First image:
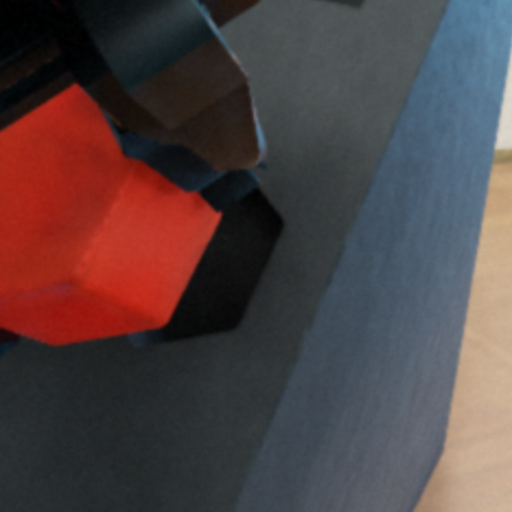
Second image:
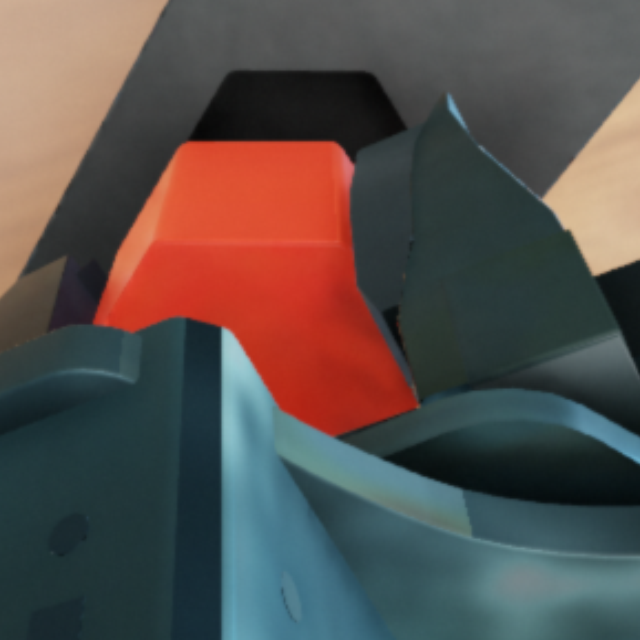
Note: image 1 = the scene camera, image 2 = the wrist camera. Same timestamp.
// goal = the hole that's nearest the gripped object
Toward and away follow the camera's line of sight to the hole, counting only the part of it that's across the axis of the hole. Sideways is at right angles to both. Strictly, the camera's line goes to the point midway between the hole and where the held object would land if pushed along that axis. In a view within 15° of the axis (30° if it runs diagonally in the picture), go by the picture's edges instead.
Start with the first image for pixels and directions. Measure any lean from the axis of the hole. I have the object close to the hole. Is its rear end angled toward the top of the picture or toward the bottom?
Top
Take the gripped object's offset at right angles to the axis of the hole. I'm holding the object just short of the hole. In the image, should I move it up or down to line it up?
up
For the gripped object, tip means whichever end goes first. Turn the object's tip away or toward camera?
toward
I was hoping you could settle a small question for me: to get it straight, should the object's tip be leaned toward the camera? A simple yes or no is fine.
Yes
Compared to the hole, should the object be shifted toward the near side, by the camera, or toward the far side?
Toward the near side, 1.1 mm.
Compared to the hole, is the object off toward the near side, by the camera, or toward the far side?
Toward the far side, 1.1 mm.
